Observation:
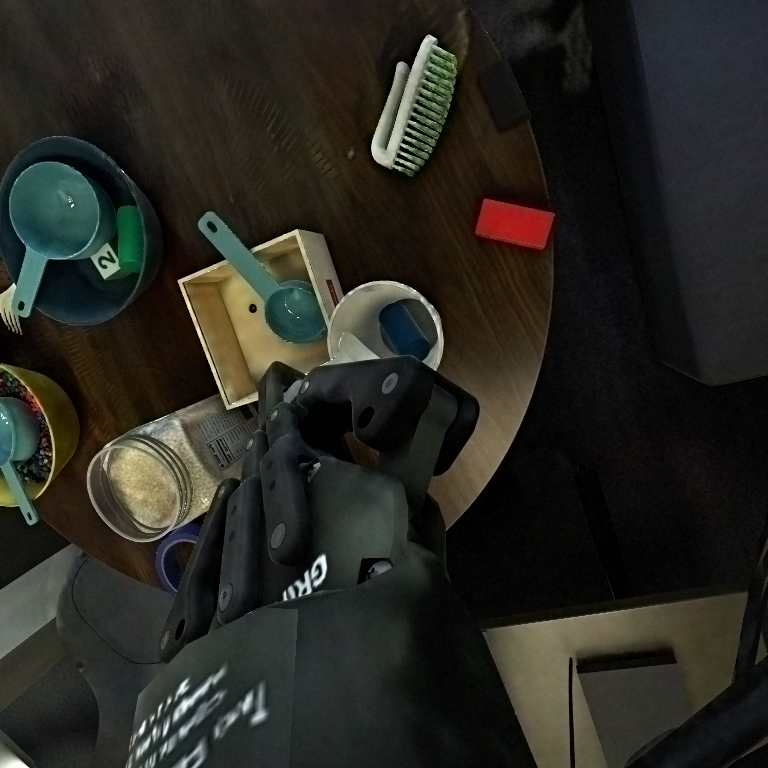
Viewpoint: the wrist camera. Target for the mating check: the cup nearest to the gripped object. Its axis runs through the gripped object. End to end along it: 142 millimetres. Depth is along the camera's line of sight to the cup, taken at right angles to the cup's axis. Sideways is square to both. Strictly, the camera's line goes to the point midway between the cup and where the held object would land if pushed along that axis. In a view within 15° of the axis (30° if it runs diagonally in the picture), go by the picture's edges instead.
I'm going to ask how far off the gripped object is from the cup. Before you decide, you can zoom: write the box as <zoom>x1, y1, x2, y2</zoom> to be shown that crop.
<zoom>270, 240, 510, 480</zoom>
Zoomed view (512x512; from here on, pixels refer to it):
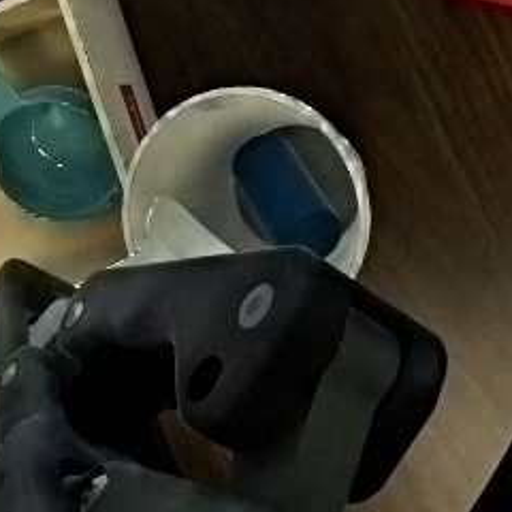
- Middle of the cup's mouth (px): (241, 216)
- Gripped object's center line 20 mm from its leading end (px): (192, 244)
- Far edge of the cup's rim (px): (143, 270)
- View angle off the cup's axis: 16 deg
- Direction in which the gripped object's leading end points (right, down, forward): [0.23, -0.22, 0.95]
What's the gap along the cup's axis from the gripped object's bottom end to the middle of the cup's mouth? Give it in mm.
Unclear at this size: roughly 21 to 58 mm. A closer look would help.
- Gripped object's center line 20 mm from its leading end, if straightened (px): (192, 244)
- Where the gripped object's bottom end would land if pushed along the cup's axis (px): (231, 223)
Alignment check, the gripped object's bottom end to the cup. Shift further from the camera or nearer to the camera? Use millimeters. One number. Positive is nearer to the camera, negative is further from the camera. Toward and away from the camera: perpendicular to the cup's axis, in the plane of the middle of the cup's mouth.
4.3
